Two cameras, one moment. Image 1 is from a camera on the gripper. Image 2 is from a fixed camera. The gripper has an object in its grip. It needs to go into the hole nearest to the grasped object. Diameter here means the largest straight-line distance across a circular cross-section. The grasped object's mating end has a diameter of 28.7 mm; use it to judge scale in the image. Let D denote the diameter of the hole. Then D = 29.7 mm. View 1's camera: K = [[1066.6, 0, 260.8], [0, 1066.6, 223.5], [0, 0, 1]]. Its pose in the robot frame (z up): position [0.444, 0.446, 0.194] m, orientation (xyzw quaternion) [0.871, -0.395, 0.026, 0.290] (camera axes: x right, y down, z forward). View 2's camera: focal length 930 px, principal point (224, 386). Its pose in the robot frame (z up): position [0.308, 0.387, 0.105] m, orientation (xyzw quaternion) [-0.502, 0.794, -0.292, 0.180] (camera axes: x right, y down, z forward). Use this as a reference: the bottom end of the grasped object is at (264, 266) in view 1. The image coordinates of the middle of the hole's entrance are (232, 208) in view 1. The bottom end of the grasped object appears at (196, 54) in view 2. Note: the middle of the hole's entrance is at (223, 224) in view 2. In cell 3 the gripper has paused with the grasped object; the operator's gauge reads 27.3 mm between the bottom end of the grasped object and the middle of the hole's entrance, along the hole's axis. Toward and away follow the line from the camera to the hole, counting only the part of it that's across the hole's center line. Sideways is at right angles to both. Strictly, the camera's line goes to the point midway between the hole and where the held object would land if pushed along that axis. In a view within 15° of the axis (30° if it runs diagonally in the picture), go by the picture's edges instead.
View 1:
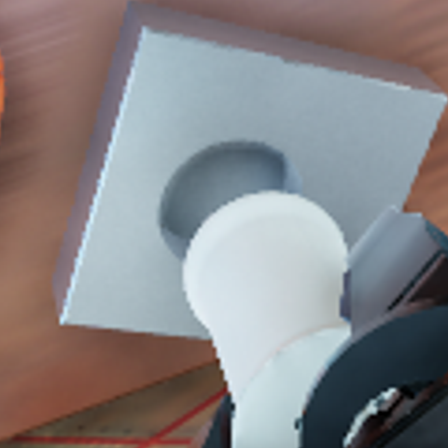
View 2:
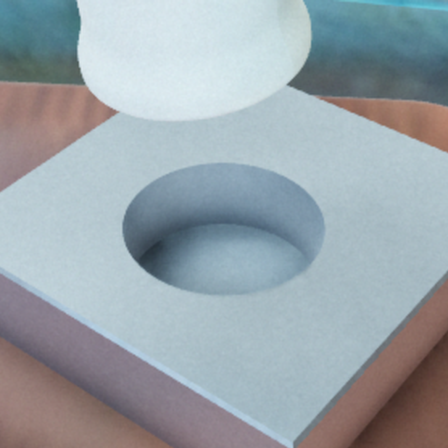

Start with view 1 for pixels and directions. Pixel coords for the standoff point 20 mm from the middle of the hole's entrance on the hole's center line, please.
(260, 260)

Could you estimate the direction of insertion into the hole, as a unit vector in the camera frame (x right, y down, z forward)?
[-0.27, -0.48, 0.83]

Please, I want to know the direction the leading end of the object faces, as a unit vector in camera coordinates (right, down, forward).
[-0.21, -0.40, 0.89]

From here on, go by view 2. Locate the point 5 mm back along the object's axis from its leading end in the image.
(190, 17)

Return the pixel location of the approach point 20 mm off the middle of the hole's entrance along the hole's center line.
(225, 105)

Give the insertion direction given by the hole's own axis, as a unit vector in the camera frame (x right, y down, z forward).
[-0.01, 0.64, 0.77]

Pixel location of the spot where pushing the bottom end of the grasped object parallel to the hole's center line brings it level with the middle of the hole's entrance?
(199, 224)

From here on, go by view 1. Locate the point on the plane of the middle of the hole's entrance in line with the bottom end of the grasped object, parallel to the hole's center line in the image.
(225, 194)

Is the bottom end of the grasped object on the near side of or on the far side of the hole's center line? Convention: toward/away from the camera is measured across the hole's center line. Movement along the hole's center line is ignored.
near side

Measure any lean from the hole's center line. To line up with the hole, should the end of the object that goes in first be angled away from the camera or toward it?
toward
